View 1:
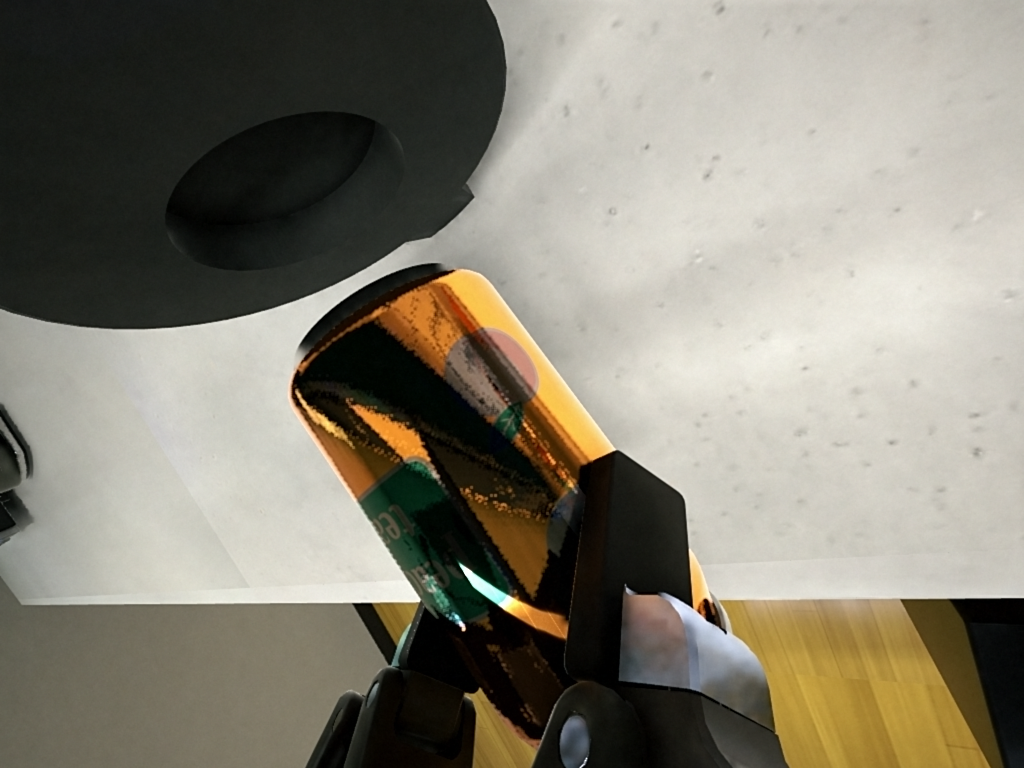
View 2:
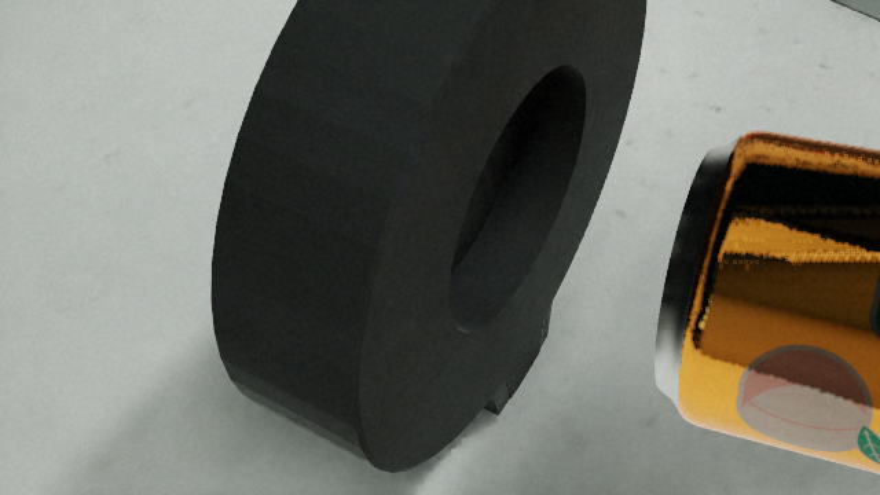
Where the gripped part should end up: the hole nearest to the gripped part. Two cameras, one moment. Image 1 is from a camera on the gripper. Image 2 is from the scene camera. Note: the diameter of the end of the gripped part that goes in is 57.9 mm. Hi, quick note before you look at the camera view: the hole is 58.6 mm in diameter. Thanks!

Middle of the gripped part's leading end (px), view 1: [384, 325]
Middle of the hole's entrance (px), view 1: [303, 205]
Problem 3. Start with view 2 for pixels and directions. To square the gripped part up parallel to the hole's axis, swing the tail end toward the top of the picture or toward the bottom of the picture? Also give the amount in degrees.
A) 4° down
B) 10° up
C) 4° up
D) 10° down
D
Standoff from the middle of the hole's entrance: 36.0 mm
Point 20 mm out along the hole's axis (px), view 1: [346, 274]
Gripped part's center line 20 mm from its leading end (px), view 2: [791, 291]
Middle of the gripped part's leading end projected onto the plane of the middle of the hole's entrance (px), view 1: [307, 204]
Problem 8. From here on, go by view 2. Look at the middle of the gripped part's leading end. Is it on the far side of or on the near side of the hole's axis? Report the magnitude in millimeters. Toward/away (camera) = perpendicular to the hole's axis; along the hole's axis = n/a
1.1 mm to the far side
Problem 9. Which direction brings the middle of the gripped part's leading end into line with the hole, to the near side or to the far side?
Near side
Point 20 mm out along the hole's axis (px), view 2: [610, 238]
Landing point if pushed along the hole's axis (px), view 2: [523, 201]
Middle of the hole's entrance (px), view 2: [521, 201]
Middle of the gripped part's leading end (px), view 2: [686, 269]
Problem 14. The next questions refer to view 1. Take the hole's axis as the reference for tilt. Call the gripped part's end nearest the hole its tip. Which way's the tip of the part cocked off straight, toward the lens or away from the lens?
Away
